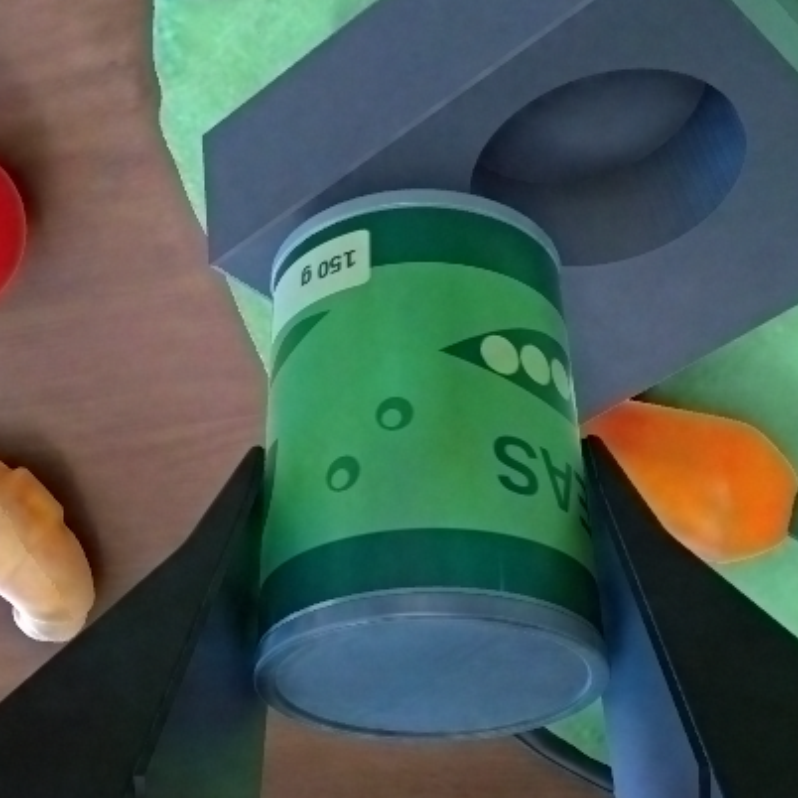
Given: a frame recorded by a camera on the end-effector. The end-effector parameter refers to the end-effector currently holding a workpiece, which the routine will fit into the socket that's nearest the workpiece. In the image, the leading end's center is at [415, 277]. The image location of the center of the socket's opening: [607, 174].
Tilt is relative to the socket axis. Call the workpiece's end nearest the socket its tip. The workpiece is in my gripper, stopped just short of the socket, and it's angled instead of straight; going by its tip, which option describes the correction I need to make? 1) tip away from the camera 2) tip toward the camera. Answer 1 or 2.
1
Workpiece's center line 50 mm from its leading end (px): [427, 598]
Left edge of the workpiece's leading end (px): [277, 297]
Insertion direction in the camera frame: [-0.11, -0.68, 0.72]
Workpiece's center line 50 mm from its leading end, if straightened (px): [475, 580]
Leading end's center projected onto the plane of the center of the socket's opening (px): [402, 210]
